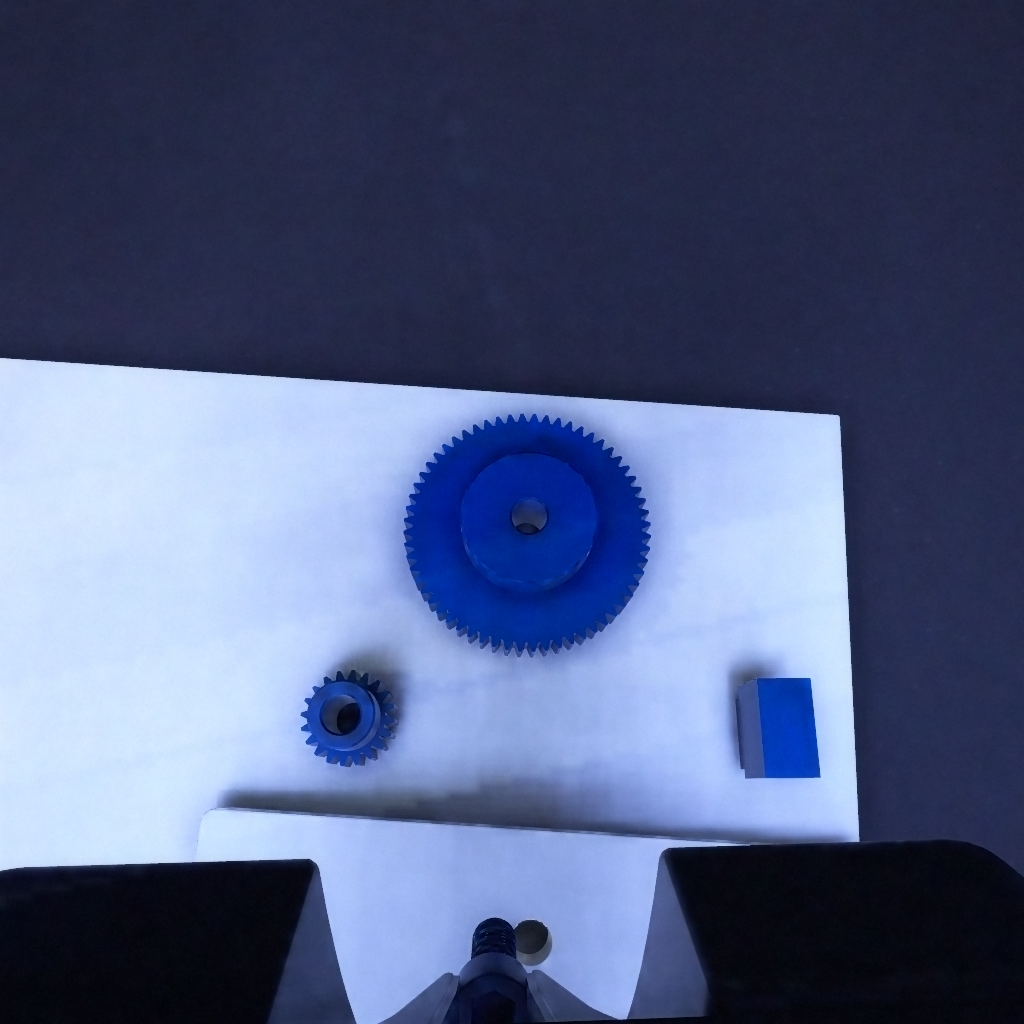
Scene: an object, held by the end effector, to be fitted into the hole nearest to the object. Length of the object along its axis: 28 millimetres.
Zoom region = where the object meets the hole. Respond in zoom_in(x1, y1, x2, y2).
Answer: zoom_in(340, 790, 570, 1020)
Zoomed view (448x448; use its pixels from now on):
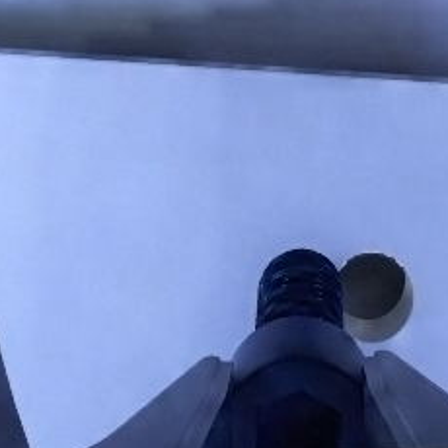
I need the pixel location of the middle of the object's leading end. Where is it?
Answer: (300, 288)
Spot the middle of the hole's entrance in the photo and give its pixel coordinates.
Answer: (372, 296)
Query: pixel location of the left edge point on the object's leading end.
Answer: (258, 288)
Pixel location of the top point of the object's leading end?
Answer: (300, 245)
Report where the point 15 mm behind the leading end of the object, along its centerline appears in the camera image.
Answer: (299, 361)
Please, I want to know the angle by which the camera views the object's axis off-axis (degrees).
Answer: 22
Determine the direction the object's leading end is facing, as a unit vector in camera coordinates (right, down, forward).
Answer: [-0.01, 0.05, 1.00]
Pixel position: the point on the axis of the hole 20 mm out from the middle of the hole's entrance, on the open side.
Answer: (380, 330)
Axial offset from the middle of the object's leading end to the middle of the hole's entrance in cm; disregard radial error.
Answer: Hard to tell when looking along the axis: roughly 1.1 to 3.4 cm. A look from the side would settle it.
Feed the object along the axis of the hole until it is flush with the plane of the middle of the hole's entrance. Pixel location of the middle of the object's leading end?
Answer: (299, 247)
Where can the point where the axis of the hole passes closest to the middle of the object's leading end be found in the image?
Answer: (385, 346)
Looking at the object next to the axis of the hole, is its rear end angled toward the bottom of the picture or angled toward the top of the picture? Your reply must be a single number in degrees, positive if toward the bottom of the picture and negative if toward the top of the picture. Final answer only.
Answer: +14
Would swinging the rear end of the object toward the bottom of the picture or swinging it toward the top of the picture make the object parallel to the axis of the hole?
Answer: Up
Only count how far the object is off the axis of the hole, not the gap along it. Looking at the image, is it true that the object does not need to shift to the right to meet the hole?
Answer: No
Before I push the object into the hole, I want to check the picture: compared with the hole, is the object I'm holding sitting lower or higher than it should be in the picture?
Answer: higher
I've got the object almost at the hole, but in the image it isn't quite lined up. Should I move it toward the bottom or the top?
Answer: bottom
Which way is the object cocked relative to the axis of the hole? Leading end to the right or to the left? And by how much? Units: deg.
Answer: 1° right
